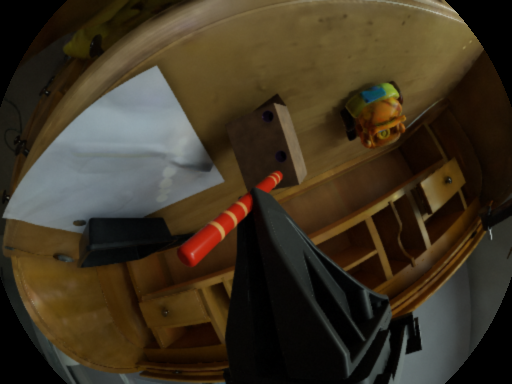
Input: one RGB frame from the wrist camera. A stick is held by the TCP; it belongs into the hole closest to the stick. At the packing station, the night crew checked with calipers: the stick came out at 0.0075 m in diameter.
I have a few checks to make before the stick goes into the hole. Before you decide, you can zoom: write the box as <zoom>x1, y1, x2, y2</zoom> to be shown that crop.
<zoom>250, 120, 350, 220</zoom>
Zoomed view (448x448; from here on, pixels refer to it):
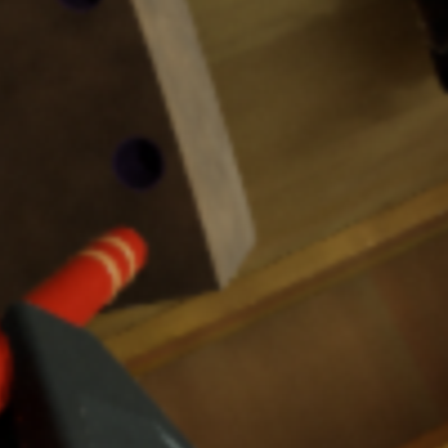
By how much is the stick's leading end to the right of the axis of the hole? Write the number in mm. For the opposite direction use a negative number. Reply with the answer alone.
4.7
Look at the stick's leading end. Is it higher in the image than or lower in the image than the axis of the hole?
Lower
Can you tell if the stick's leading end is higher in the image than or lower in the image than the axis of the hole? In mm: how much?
Lower, 8.5 mm
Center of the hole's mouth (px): (138, 163)
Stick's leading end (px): (124, 248)
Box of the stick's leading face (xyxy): [101, 224, 148, 272]
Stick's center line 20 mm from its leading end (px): (74, 293)
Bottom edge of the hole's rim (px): (137, 188)
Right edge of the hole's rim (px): (162, 166)
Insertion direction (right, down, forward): [0.43, -0.35, 0.84]
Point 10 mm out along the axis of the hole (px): (118, 175)
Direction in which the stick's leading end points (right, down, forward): [0.41, -0.35, 0.84]
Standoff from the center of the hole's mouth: 19.9 mm
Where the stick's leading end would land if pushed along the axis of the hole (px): (163, 216)
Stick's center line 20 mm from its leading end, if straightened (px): (72, 292)
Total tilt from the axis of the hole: 1°
